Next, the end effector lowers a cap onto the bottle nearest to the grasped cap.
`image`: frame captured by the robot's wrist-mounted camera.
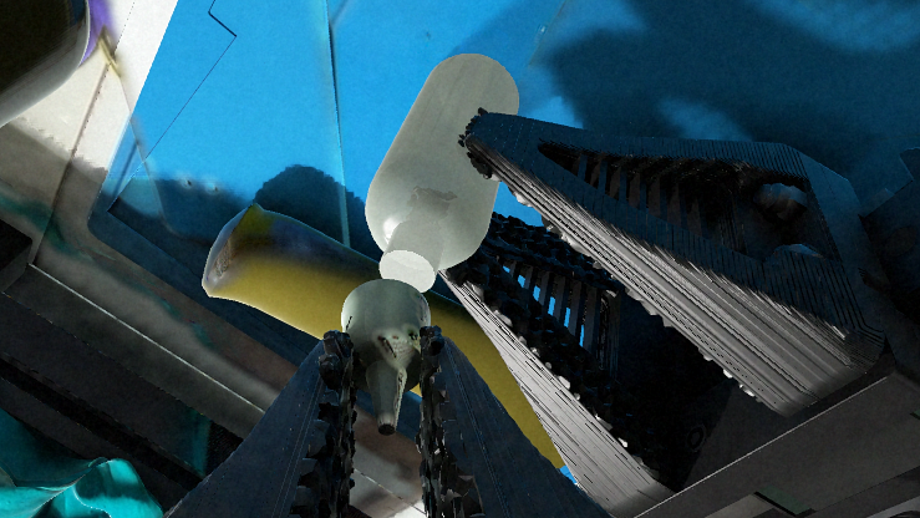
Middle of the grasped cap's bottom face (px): (386, 314)
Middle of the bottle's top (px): (406, 272)
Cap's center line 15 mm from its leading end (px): (386, 380)
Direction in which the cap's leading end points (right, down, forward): [0.00, -0.48, 0.88]
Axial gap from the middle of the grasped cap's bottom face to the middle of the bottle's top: 14.1 mm
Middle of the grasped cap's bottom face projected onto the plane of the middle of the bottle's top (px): (407, 259)
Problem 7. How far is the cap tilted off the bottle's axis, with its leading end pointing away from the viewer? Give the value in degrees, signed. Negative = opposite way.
11
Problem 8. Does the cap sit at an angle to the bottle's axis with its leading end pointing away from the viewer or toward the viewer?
Away
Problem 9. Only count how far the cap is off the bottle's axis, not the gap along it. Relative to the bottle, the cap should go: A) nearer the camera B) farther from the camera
B
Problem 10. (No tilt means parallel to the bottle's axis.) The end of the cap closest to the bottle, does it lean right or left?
It leans left.
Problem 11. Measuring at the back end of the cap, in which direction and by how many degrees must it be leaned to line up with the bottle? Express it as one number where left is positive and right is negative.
+13°
